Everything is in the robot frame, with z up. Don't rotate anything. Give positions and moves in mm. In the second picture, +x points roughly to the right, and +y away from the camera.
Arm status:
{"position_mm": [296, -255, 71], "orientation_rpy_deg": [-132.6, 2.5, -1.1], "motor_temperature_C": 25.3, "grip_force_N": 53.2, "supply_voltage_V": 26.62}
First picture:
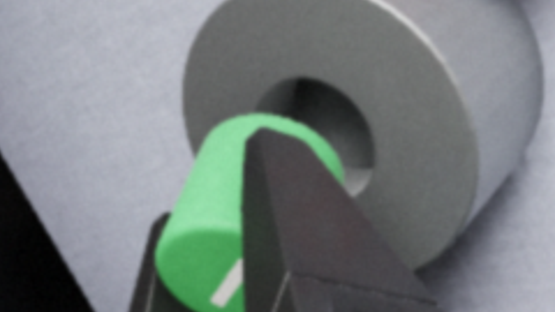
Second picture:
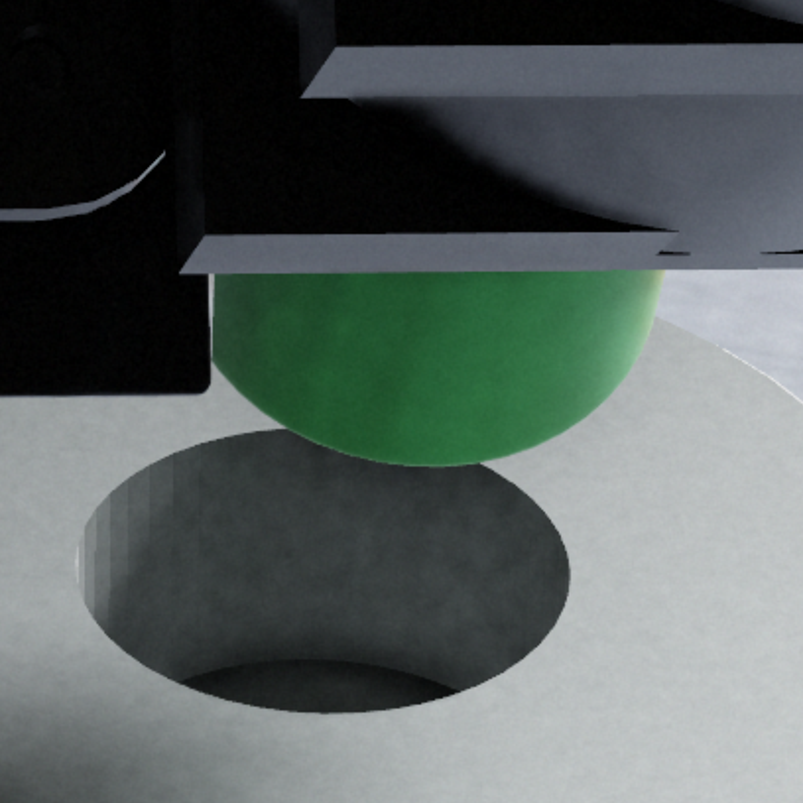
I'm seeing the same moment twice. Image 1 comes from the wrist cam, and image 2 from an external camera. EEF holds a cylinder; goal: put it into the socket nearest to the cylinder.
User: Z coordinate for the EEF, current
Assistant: 71 mm
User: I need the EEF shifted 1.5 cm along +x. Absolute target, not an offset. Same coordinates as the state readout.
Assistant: [311, -255, 71]
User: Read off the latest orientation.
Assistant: [-132.6, 2.5, -1.1]
